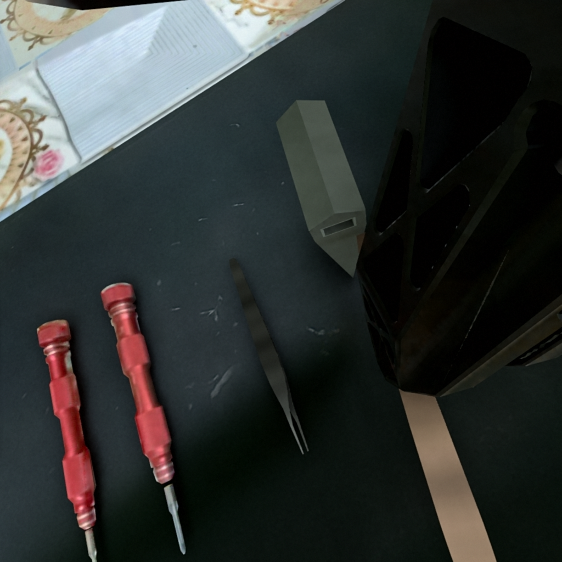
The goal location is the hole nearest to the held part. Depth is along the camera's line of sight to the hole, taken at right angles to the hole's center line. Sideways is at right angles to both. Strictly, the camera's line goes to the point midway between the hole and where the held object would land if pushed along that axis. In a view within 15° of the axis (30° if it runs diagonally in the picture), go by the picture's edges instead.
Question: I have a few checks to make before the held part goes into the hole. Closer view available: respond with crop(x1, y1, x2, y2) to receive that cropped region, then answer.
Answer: crop(300, 180, 410, 290)
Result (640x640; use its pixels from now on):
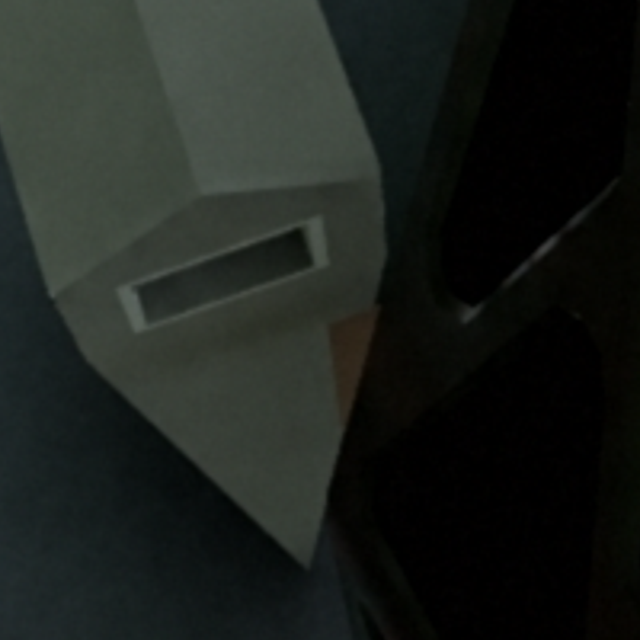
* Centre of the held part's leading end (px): [360, 321]
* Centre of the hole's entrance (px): [224, 276]
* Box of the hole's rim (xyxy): [130, 223, 315, 326]
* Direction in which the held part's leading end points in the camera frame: [-0.23, -0.93, 0.30]
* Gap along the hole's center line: 2 mm
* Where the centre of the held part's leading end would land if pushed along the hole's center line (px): [350, 294]

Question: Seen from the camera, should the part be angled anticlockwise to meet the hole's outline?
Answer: No

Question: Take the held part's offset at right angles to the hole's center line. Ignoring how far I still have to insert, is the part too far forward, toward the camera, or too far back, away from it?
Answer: It's too far back.

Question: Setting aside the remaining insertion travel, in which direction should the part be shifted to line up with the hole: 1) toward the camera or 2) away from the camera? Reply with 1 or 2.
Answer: 1

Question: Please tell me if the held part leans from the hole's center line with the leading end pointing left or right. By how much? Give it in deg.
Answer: 0.6° right

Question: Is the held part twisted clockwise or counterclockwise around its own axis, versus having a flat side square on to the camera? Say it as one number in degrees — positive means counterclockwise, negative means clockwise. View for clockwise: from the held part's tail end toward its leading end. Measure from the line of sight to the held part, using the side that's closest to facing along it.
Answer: 2.4

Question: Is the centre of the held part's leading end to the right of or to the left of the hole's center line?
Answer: Right
